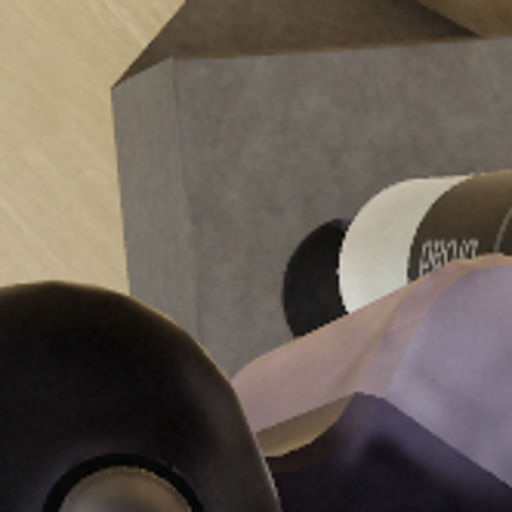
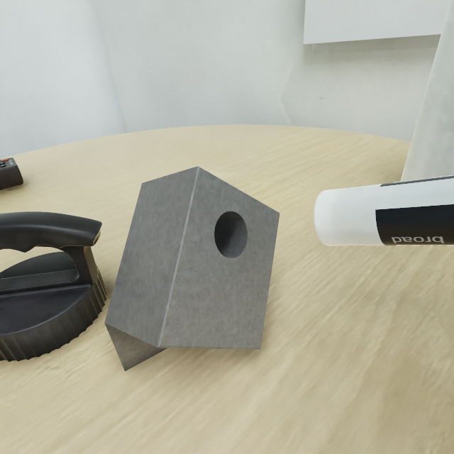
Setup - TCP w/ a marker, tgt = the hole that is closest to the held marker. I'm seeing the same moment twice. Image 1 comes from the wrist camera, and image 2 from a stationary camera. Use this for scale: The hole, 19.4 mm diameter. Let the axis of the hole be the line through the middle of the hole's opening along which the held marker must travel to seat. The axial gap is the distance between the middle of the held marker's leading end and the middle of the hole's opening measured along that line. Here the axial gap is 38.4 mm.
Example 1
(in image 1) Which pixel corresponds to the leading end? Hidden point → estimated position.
(427, 271)
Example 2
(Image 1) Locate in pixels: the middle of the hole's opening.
(360, 294)
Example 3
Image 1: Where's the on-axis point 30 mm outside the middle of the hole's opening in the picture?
(454, 300)
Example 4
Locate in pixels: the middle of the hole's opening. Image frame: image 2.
(231, 234)
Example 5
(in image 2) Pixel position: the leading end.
(326, 218)
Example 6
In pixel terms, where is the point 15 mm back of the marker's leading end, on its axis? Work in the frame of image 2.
(375, 215)
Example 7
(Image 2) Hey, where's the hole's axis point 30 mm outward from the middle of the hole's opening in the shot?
(296, 232)
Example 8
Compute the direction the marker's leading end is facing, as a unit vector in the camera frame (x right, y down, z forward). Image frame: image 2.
[-0.70, 0.04, 0.71]
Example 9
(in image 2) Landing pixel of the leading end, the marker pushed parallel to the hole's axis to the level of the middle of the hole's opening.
(240, 224)
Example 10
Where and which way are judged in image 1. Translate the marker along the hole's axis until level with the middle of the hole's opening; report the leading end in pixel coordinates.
(310, 267)
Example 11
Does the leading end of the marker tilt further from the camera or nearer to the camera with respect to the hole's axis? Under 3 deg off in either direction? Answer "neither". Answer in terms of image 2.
neither
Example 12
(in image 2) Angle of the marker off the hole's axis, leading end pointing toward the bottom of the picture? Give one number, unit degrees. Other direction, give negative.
0
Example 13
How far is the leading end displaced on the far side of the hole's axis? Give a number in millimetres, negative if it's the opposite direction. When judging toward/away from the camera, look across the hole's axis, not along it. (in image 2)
5.6
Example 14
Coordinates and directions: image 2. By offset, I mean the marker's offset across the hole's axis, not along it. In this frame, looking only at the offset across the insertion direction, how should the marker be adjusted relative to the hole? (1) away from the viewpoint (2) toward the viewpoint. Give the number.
2
